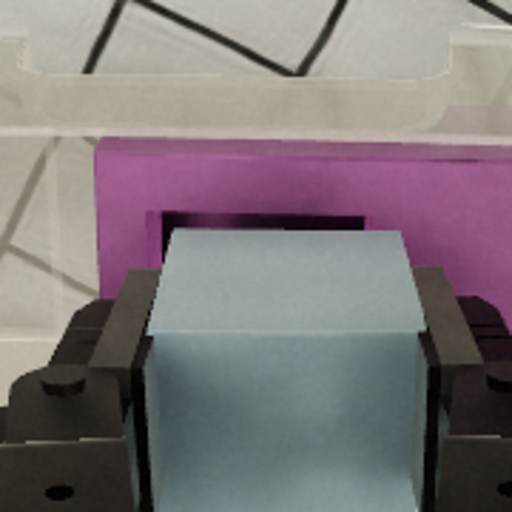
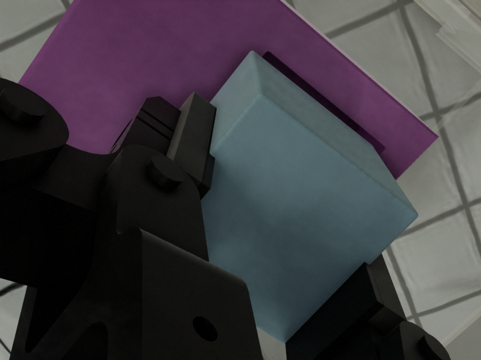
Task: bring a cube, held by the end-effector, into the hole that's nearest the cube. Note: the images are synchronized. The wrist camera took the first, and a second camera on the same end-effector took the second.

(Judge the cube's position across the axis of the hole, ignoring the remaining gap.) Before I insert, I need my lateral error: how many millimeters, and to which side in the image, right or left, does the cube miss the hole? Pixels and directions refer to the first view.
4 mm, right
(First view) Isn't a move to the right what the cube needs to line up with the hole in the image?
No
